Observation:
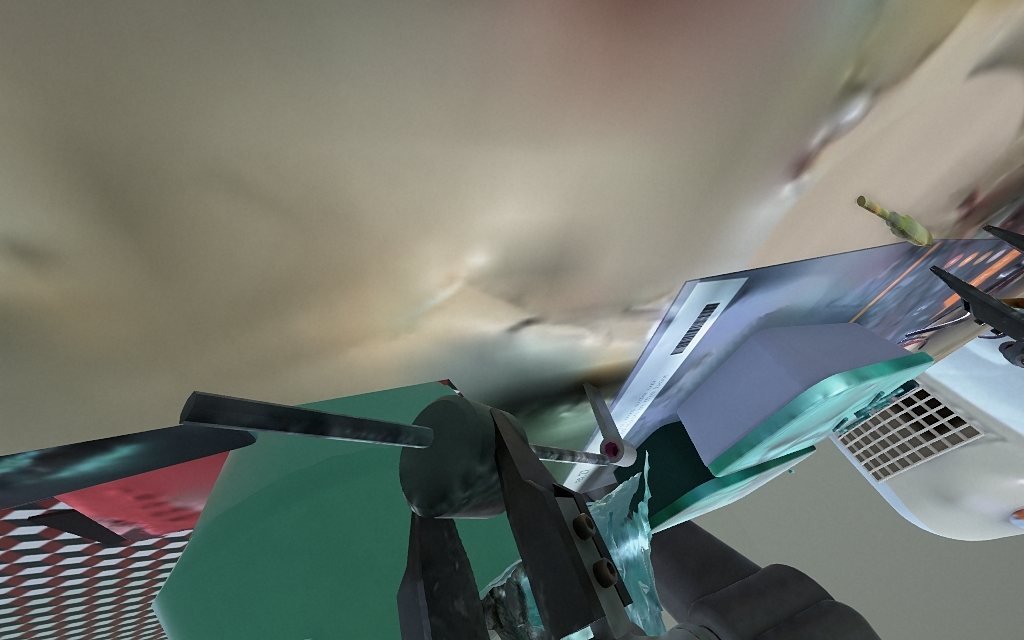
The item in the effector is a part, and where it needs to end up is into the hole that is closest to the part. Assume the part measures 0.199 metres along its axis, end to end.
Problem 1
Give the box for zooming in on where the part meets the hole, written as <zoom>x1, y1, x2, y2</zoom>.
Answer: <zoom>550, 420, 650, 520</zoom>
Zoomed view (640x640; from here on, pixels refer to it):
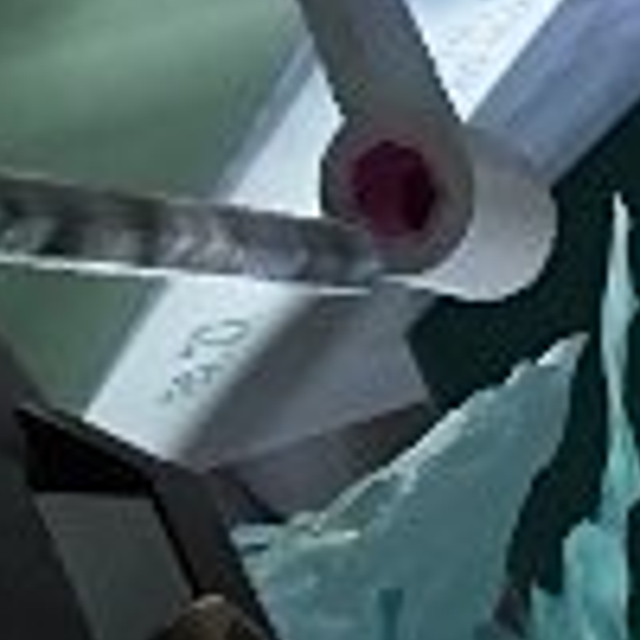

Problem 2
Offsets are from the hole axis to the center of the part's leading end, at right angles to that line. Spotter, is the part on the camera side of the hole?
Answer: Yes

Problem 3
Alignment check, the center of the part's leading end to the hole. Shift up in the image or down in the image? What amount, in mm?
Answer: up, 7.4 mm

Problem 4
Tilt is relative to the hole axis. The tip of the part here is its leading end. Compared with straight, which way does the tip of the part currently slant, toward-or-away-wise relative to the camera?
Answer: Toward the camera

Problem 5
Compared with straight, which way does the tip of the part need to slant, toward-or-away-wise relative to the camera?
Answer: Away from the camera

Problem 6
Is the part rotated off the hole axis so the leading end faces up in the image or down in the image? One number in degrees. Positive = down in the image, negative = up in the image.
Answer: 0

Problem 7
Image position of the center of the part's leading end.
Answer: (350, 260)

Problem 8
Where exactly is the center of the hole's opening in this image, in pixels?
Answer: (394, 188)

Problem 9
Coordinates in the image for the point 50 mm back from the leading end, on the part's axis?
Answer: (70, 185)

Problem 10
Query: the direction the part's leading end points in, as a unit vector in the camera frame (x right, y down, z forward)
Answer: [0.61, 0.38, 0.69]

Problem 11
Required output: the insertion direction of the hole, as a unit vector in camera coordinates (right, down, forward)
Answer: [0.59, 0.38, 0.71]

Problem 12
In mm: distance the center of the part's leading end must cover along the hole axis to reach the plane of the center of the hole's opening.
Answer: 12.2 mm

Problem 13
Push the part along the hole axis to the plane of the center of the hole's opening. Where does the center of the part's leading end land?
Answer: (401, 273)

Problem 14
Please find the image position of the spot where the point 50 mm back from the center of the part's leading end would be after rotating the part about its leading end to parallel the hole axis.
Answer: (86, 193)
